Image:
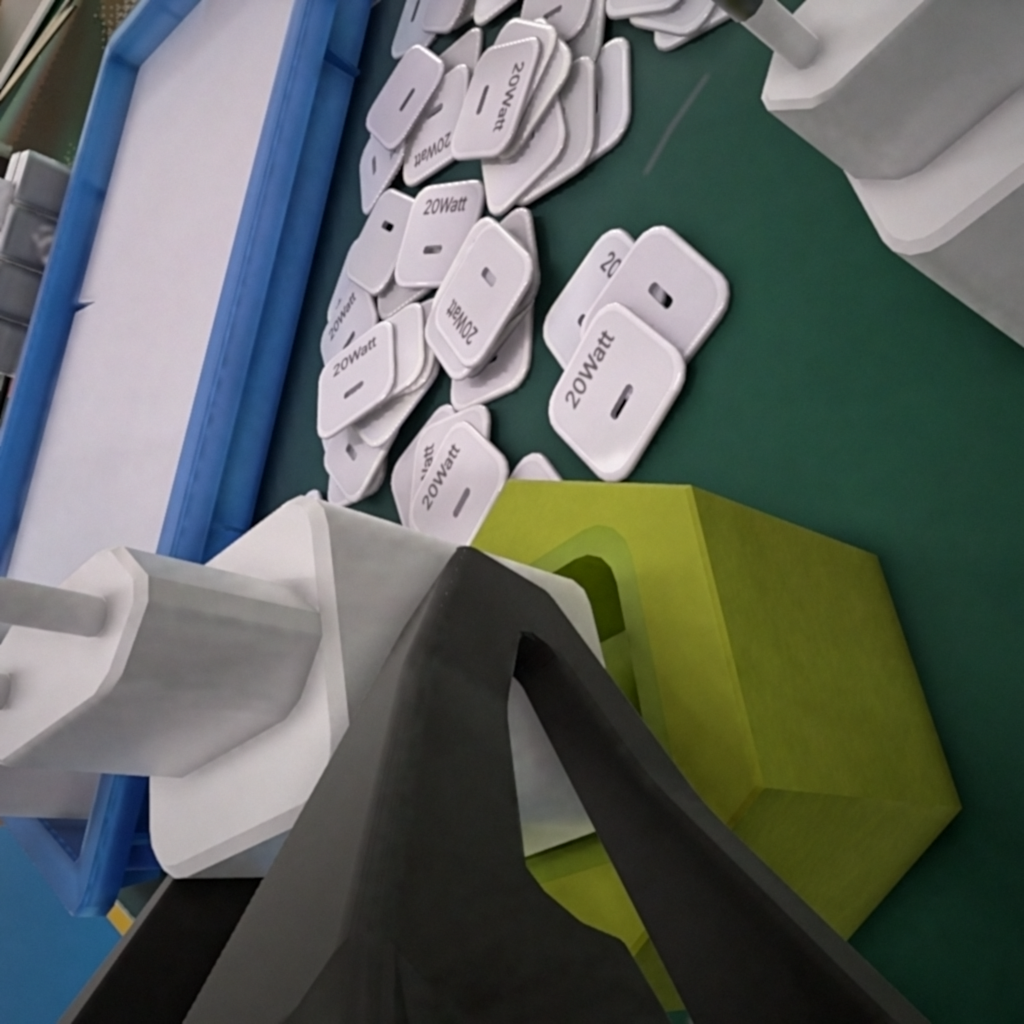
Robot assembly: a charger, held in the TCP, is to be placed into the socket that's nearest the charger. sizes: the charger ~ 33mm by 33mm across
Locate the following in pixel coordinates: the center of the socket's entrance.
(538, 712)
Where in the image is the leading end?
(516, 725)
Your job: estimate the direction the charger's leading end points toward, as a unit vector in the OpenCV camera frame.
[0.67, 0.25, 0.70]
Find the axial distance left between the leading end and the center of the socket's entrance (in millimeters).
7.8 mm
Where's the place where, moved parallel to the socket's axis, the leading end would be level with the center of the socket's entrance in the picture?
(560, 731)
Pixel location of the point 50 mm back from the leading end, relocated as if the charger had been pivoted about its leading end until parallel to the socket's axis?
(145, 676)
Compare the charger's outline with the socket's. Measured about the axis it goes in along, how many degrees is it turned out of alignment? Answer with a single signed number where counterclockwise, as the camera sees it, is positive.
+2.4 degrees
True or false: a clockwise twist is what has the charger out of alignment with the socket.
False
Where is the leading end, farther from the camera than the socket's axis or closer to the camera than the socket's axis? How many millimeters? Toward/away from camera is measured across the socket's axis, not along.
closer, 5.1 mm
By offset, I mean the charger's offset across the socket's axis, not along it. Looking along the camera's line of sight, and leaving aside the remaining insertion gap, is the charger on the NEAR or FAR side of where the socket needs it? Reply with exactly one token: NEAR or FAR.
NEAR
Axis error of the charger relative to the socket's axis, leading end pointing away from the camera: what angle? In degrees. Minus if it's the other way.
+7.8
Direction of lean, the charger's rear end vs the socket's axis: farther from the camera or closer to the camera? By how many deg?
closer, 7.8 degrees
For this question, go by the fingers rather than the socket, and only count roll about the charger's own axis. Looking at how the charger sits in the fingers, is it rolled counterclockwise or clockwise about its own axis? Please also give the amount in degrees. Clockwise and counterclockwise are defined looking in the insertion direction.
clockwise, 14.1 degrees
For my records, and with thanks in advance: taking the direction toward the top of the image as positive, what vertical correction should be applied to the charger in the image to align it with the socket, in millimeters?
+2.2 mm
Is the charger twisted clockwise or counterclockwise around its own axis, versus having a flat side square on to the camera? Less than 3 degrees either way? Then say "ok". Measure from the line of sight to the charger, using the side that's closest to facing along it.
counterclockwise
